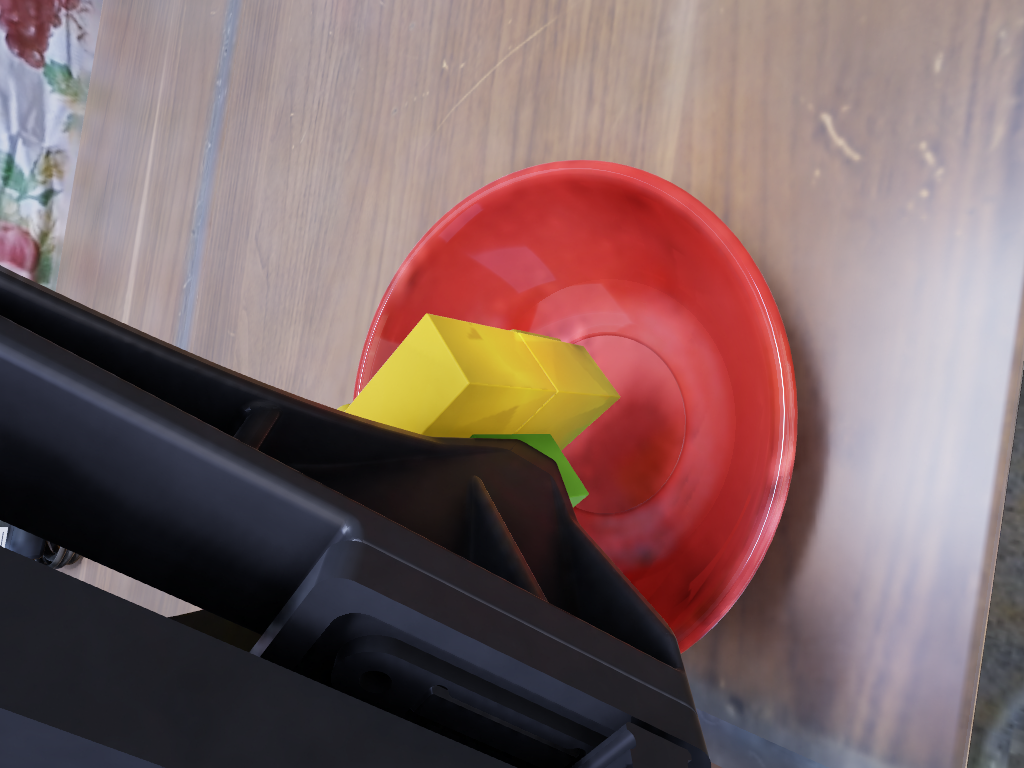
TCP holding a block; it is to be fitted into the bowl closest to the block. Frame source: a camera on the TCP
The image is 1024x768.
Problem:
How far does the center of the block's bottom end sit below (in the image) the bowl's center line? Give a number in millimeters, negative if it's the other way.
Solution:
+8

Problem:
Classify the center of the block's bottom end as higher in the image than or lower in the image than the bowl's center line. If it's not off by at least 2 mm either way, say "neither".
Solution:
Lower

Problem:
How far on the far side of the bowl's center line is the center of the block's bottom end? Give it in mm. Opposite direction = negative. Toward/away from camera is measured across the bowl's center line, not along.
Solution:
-8

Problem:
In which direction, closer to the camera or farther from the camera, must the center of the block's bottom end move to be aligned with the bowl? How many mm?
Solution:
Farther, 8 mm

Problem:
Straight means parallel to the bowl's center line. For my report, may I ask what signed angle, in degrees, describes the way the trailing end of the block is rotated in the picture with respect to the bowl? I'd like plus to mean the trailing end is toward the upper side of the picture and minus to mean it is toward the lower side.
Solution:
-3°

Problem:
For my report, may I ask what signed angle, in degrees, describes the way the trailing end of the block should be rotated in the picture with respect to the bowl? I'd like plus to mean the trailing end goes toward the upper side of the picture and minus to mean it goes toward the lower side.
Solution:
+3°
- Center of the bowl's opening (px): [517, 413]
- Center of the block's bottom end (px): [528, 440]
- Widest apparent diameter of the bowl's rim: 504 px
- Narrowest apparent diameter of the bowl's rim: 414 px
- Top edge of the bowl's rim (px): [538, 174]
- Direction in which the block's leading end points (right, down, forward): [0.60, 0.06, 0.80]
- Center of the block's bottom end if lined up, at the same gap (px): [510, 413]
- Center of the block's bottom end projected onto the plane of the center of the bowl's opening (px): [535, 440]
